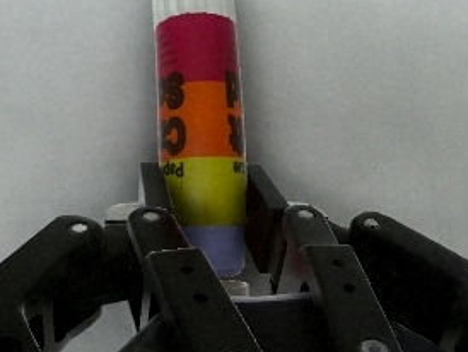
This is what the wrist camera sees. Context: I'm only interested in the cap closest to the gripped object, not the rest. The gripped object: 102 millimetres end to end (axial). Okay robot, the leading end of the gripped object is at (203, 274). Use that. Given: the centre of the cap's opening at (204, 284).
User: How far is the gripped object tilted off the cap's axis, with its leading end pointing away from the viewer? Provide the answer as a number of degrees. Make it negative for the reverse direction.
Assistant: 0.2
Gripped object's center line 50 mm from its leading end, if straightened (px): (201, 124)
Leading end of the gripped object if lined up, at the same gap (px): (204, 274)
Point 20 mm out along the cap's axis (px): (204, 223)
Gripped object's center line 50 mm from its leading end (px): (200, 124)

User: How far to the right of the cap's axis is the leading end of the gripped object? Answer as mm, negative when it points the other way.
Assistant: -0.1

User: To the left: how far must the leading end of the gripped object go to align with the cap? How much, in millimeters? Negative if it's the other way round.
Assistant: -0.1
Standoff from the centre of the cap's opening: 3.3 mm

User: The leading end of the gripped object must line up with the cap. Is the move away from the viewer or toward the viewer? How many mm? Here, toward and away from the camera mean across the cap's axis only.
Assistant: Unclear from this view: somewhere between 19.0 mm toward and 2.0 mm away. A closer look or another angle would help.
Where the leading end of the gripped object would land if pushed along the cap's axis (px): (203, 284)
